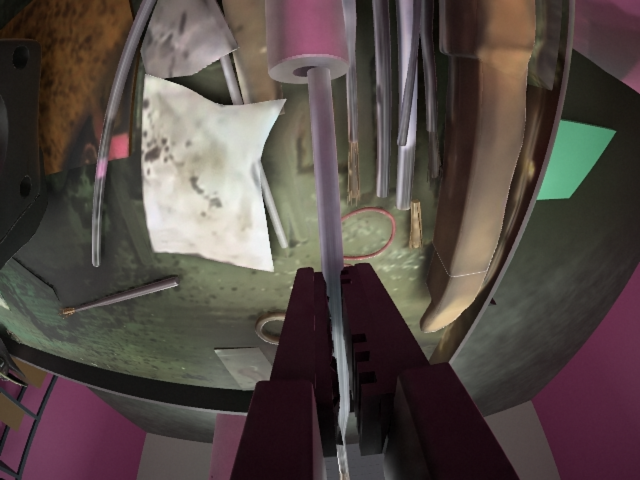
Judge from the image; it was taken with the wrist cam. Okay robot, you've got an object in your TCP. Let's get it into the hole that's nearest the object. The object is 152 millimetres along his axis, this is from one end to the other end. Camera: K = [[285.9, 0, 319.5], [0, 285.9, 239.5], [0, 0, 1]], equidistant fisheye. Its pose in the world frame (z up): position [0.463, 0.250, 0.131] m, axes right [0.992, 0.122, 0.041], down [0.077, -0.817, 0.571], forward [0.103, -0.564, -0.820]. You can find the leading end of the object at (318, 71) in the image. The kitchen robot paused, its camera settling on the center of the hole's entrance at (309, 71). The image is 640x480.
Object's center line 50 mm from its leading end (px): (335, 294)
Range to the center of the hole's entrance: 6.7 cm
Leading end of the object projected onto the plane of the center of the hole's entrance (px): (318, 67)
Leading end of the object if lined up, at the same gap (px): (309, 74)
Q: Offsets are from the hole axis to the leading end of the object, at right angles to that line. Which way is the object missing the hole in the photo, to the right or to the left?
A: It's missing it to the right.
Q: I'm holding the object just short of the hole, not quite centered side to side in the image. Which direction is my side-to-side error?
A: Rightward.
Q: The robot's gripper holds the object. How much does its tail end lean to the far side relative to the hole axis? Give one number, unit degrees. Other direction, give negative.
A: -1
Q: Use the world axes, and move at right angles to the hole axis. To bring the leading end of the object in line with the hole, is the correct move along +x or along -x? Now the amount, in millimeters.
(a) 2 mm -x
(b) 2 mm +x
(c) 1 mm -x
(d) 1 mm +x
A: a
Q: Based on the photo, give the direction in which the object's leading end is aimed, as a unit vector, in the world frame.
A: [-0.18, 0.91, -0.38]
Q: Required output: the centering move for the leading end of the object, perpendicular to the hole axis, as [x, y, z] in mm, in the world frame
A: [-1.8, -1.2, -2.0]
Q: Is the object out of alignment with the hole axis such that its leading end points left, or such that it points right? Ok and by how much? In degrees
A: 0 deg
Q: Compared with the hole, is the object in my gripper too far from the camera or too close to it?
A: It's too close to the camera.
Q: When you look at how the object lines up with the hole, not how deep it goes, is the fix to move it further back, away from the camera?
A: Yes
